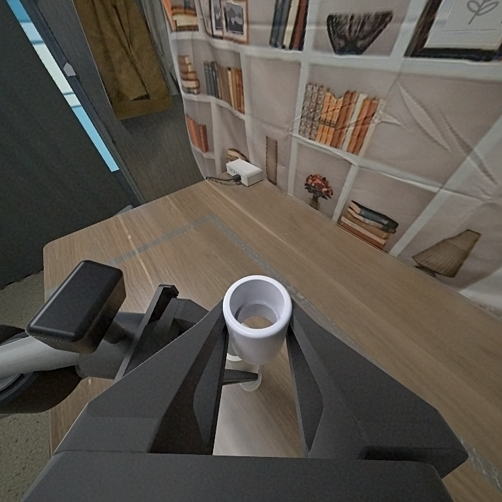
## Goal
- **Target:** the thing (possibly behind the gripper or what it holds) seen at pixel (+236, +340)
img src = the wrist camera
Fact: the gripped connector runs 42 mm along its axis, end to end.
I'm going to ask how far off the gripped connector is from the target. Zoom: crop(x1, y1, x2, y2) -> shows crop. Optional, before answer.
crop(180, 250, 330, 400)
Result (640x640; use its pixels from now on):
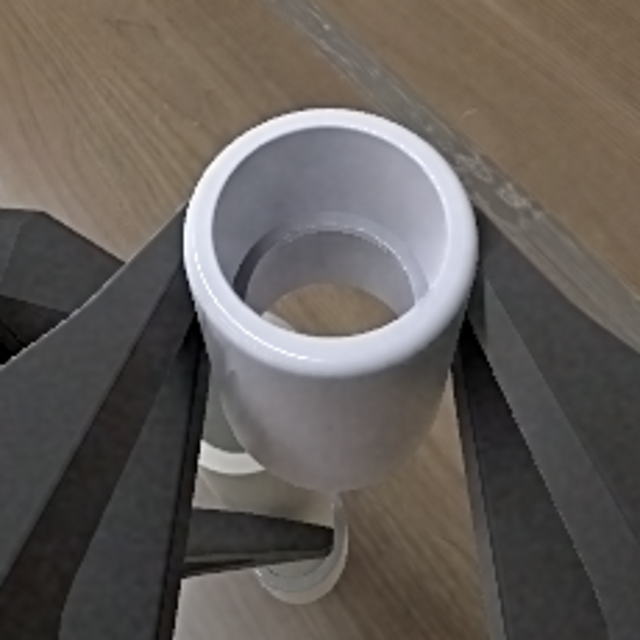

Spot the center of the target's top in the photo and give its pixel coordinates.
(241, 386)

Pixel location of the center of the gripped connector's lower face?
(330, 367)

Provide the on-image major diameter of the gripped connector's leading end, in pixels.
231 px

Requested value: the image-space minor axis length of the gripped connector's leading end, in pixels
223 px

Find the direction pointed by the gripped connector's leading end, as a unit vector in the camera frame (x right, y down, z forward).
[0.03, 0.71, 0.71]

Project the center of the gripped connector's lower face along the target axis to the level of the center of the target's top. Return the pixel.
(332, 398)

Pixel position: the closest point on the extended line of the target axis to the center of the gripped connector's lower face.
(229, 355)

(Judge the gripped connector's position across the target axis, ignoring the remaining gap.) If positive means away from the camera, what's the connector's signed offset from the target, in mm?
-5.8 mm

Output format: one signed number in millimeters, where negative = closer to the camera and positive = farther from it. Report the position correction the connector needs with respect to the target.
5.8

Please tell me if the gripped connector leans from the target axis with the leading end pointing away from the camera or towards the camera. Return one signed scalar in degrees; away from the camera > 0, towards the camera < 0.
-4.2

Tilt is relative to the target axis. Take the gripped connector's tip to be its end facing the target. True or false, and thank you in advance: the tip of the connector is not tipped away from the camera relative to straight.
True

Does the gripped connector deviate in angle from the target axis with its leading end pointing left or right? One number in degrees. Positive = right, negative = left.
-2.6
